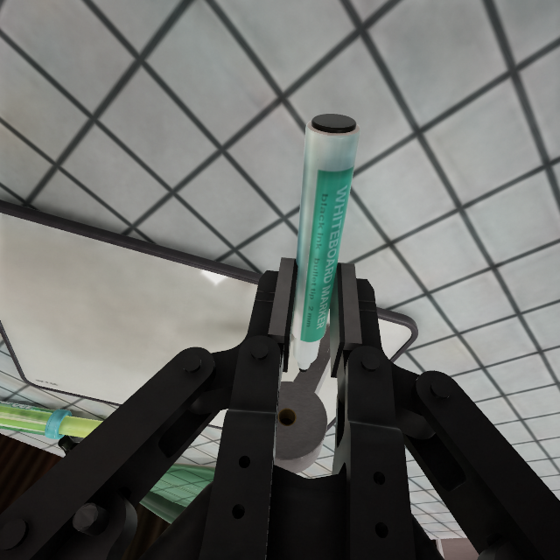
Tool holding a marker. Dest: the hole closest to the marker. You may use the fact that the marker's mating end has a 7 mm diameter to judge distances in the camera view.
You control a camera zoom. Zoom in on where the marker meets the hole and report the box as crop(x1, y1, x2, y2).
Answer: crop(250, 330, 360, 440)
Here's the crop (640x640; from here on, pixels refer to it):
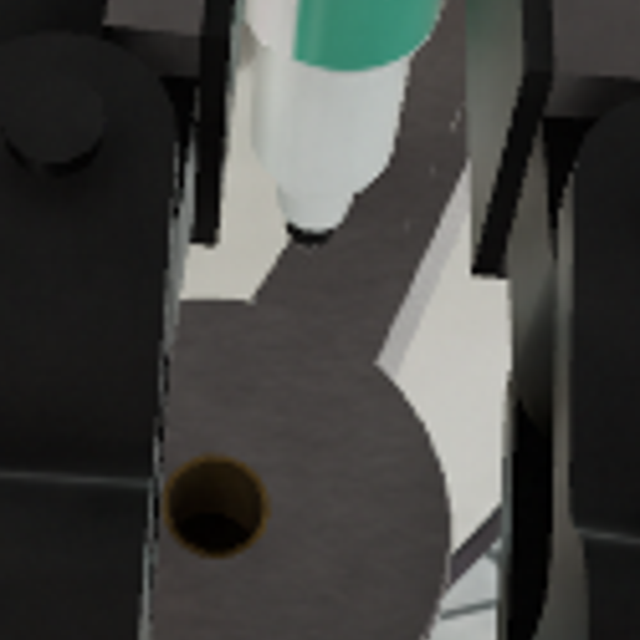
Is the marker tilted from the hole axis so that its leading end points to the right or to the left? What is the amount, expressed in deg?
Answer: Right, 0.3 degrees
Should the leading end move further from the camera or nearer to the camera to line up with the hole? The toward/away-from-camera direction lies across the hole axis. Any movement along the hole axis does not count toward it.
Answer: Nearer
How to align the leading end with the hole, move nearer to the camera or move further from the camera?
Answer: Nearer
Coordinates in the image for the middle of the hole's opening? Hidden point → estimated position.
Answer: (215, 505)
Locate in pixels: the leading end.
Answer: (307, 244)
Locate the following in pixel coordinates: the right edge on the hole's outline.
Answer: (263, 512)
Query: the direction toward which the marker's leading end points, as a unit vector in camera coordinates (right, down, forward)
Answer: [-0.02, 0.73, 0.68]
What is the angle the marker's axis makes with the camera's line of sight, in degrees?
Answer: 32.6 degrees
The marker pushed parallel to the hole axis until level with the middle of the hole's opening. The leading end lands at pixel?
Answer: (290, 370)
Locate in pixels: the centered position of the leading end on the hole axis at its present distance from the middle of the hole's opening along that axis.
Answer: (226, 384)
